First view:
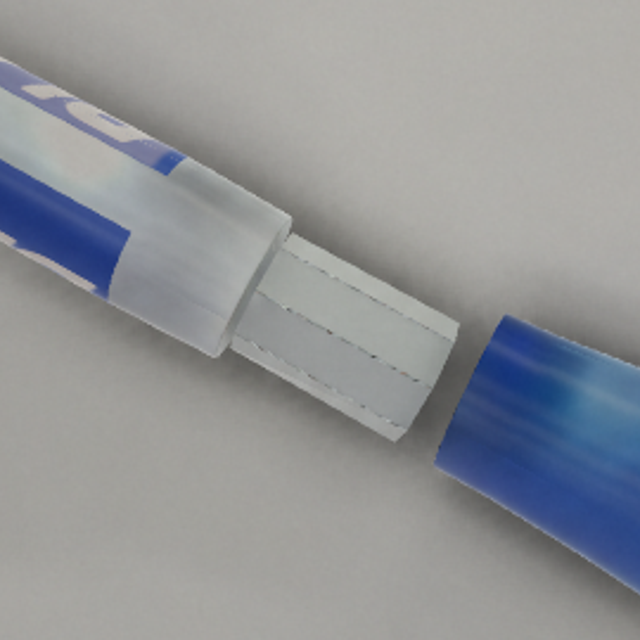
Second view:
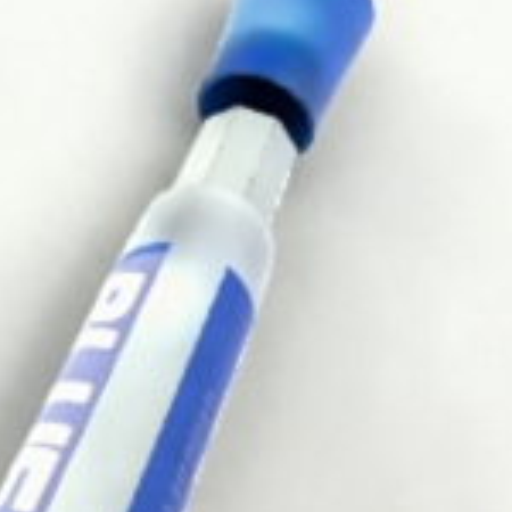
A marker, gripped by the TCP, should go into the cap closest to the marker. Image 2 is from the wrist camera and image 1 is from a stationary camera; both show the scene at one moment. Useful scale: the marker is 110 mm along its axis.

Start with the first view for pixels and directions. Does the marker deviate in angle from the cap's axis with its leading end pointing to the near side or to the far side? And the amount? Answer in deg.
11 degrees to the far side
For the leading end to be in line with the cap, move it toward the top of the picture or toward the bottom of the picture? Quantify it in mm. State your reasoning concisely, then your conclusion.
Leading end at (427, 382), cap at (470, 389)
Gap along the axis ≈ 3.9 mm
Pushed straight in, it lands at (465, 401)
Its miss has a component of 13.2 px toward the bottom of the picture
Scale that way ≈ 10.7 px/mm
Offset = 13.2 / 10.7 = 1.2 mm
=> 1.2 mm up
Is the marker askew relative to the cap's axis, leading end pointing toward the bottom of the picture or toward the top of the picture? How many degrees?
2 degrees down
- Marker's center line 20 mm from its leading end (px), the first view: (244, 281)
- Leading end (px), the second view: (247, 150)
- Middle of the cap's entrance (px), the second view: (255, 117)
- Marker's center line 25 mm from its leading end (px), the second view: (194, 271)
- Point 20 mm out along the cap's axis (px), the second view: (204, 229)
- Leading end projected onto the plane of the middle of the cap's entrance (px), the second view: (256, 129)
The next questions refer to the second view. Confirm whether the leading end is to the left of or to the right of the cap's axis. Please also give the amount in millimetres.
0.8 mm right
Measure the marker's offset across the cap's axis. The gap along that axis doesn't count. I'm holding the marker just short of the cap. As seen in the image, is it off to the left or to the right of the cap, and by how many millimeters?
To the right, 0.8 mm
